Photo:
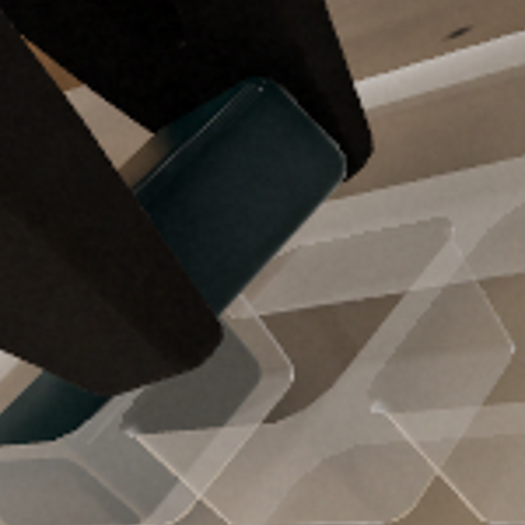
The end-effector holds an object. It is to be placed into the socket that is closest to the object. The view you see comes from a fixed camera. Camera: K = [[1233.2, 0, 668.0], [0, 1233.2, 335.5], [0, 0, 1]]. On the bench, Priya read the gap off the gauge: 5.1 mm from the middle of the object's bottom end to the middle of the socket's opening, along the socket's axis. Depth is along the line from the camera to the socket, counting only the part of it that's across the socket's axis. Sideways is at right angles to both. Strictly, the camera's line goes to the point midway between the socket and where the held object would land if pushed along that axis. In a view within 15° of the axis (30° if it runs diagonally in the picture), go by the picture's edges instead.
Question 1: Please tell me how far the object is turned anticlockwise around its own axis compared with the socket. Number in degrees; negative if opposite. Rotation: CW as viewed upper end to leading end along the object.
-11
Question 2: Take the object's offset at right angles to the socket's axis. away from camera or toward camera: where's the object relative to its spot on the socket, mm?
away from camera, 2 mm
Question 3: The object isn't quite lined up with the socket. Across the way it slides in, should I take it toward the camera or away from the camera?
toward
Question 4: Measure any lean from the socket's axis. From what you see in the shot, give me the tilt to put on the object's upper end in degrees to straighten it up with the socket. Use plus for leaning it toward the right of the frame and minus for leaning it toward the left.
8°
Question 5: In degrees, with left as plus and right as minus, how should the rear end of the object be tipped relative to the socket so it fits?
-8°
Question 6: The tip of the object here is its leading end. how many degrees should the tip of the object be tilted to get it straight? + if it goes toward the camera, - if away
-7°
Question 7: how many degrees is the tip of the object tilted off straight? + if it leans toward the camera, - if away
+7°
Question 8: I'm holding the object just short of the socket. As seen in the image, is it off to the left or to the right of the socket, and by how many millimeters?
To the left, 1 mm
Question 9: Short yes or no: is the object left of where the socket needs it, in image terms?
Yes
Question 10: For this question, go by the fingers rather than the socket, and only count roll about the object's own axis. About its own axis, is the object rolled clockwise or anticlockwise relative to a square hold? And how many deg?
clockwise, 9°
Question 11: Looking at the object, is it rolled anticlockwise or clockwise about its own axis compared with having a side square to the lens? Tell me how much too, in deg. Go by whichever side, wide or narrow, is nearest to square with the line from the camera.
anticlockwise, 20°
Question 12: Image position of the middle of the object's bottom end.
[224, 276]
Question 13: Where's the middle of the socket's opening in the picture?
[287, 323]
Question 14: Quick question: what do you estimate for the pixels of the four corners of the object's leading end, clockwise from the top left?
[255, 207], [366, 164], [182, 367], [90, 382]
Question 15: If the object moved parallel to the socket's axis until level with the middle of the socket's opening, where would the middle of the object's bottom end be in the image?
[264, 327]
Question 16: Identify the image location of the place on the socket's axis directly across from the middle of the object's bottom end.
[246, 272]
